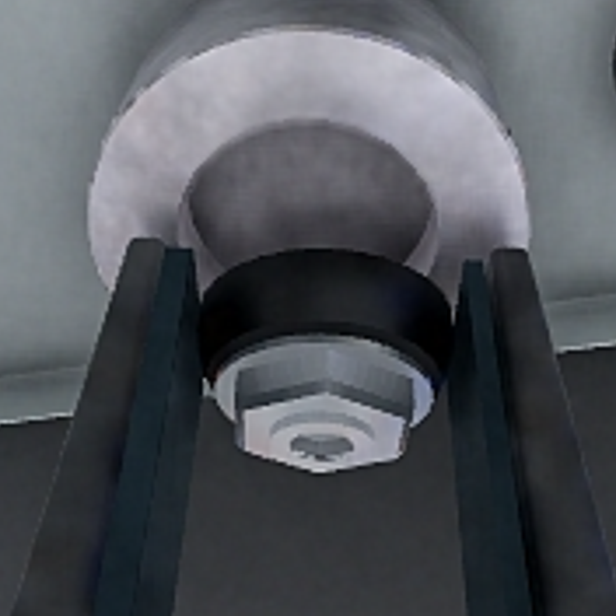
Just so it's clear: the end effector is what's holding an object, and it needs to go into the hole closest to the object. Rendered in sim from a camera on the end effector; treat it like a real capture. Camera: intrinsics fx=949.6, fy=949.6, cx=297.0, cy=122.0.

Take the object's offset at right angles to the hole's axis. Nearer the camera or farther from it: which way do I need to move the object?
Nearer the camera.

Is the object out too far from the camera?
Yes

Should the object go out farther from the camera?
No

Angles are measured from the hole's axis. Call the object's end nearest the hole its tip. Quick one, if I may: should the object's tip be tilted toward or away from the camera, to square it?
Away

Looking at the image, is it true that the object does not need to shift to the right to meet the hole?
Yes
